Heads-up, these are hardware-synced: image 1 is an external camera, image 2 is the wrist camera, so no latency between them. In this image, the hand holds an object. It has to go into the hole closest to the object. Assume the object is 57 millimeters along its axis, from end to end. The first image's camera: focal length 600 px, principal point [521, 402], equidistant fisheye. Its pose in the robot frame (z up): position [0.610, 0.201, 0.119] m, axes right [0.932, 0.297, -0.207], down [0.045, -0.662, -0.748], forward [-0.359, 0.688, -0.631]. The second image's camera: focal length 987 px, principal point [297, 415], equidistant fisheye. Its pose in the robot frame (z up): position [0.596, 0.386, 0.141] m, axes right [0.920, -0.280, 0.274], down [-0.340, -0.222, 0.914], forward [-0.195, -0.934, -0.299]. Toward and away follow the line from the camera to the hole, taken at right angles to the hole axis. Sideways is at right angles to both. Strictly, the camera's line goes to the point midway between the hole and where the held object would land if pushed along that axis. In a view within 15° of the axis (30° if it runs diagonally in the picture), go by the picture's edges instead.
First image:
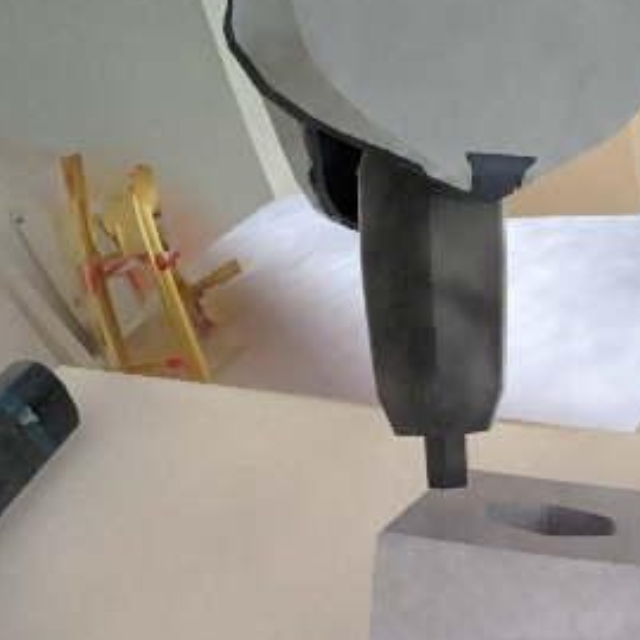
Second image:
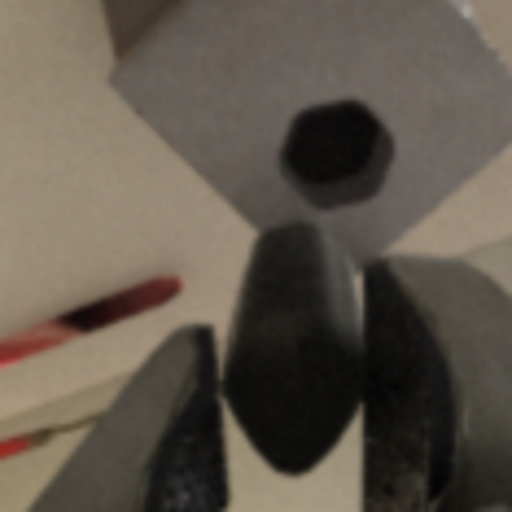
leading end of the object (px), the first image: [448, 484]
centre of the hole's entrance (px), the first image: [549, 518]
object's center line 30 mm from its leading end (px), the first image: [435, 247]
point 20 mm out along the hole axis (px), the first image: [569, 369]
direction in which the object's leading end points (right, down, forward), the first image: [0.05, 1.00, 0.07]
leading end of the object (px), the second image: [297, 234]
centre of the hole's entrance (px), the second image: [337, 155]
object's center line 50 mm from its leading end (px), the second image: [294, 427]
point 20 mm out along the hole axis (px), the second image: [355, 190]
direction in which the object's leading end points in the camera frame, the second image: [0.01, -0.62, 0.78]
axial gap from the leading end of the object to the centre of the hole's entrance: 3.5 mm
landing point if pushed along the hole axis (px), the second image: [295, 227]
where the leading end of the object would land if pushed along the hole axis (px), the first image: [445, 511]
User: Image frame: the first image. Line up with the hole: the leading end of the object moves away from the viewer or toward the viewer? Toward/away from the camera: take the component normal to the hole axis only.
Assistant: away
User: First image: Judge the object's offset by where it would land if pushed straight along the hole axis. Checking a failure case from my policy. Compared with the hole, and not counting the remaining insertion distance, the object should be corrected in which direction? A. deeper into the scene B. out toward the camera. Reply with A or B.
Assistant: A
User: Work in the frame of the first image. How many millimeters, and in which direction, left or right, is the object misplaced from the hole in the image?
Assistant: 13.6 mm, left
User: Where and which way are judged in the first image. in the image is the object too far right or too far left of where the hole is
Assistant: too far left
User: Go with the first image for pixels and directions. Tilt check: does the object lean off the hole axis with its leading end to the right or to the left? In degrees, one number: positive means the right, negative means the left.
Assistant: 10
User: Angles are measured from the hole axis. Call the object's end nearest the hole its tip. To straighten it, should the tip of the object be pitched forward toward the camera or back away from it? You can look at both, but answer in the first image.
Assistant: The tip should be pitched forward toward the camera.
